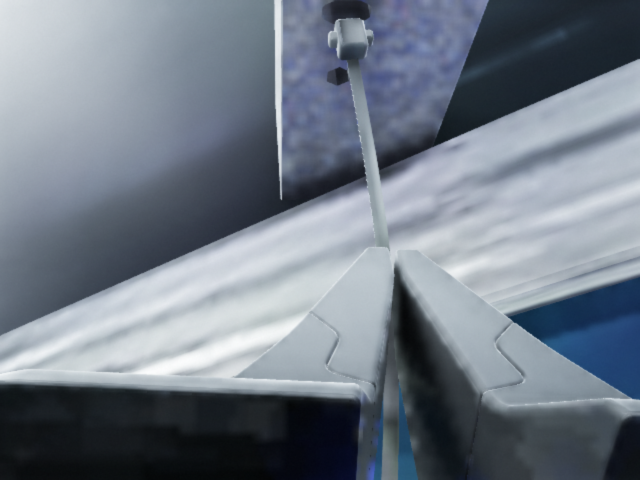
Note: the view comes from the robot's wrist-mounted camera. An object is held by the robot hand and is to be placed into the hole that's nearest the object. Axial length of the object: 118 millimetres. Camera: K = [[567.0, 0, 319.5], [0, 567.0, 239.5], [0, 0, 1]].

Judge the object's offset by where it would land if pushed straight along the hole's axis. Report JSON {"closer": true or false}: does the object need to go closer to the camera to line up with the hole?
{"closer": false}
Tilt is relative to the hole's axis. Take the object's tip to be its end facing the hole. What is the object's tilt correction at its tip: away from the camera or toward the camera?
The tip needs 3° away from the camera.
